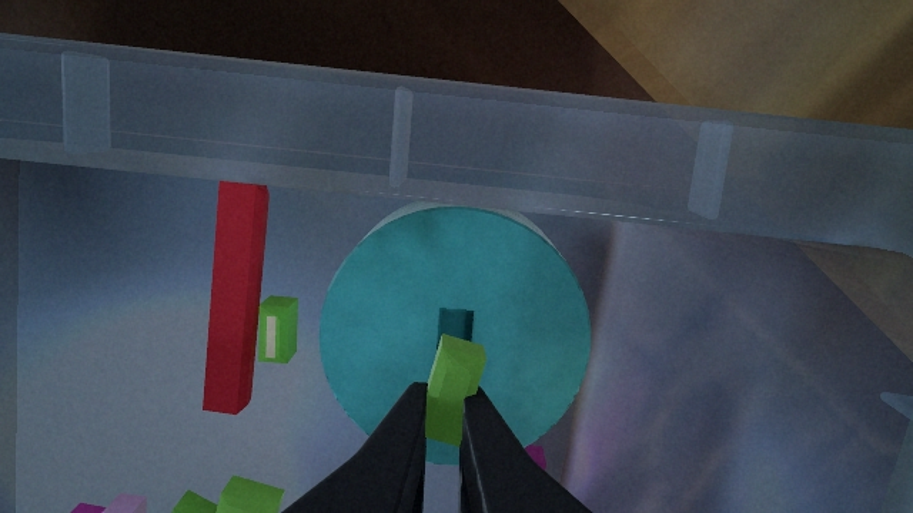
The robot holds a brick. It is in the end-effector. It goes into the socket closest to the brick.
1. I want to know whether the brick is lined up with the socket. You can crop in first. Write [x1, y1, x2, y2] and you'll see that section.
[350, 190, 590, 430]
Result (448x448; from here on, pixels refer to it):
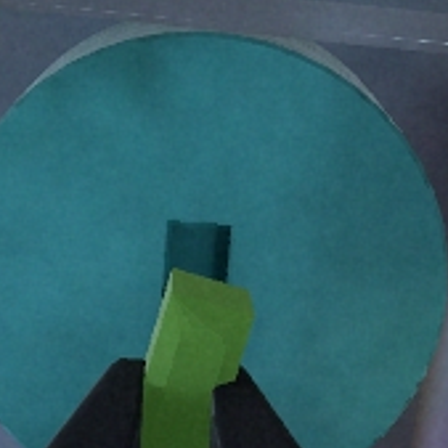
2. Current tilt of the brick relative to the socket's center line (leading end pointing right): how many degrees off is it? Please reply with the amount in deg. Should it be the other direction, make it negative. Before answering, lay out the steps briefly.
Leading end at [187, 354]
10 mm back along its center line: [187, 387]
If it were straight, that would be at [185, 397]
The difference has a component of 1.8 px right
At about 10.93 px/mm, that's 1.8 / 10.93 = 0.2 mm
Its back end leans asin(0.2 / 10) = 1° that way, so its leading end points left
=> -1
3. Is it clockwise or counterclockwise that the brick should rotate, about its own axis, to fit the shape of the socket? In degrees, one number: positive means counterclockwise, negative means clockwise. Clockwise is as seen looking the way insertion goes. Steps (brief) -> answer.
Across its leading end, its midline runs from [149, 343] to [226, 365]
Matched to the socket, that would run from [148, 352] to [227, 357]
So it's rolled about 12° clockwise
=> 12
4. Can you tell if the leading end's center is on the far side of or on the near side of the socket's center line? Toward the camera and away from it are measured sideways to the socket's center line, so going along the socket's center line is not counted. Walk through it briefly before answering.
Leading end at [187, 354], socket at [195, 284]
Gap along the axis ≈ 35.3 mm
Pushed straight in, it lands at [193, 248]
Its miss has a component of 36.2 px to the near side
Scale that way ≈ 7.34 px/mm
Offset = 36.2 / 7.34 = 4.9 mm
=> near side
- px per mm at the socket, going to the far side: 7.3
